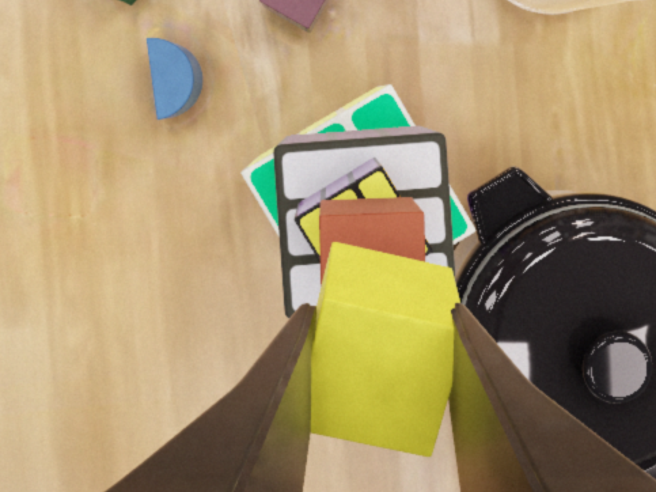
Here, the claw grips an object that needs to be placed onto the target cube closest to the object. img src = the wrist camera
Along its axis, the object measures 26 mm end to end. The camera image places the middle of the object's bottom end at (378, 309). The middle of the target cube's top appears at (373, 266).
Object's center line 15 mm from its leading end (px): (378, 348)
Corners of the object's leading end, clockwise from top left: (332, 240), (452, 267), (422, 376), (305, 351)
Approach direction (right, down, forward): [-0.09, 0.00, 1.00]

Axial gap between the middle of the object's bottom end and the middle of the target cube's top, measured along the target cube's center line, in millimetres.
Can't tell exactly from nearly end-on: probably 11 to 30 mm. A look from the side would help.
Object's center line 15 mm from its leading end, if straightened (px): (383, 333)
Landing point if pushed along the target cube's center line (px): (371, 281)

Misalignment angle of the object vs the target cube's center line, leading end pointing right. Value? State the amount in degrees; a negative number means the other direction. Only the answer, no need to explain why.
4

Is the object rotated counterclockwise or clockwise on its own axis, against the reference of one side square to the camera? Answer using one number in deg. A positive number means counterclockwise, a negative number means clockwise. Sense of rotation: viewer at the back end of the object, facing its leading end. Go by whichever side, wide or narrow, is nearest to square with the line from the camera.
-14

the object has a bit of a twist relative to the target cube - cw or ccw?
cw

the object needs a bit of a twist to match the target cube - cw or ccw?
ccw

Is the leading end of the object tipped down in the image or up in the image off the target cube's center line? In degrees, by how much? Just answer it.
11° up

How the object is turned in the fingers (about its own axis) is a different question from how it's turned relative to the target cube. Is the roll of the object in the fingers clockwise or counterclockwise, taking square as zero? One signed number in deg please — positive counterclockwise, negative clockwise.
-13

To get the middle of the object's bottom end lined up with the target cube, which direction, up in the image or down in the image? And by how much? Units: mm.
3.4 mm up

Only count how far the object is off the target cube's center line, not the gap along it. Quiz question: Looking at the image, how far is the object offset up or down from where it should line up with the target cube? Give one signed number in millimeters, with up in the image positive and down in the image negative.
-3.4 mm
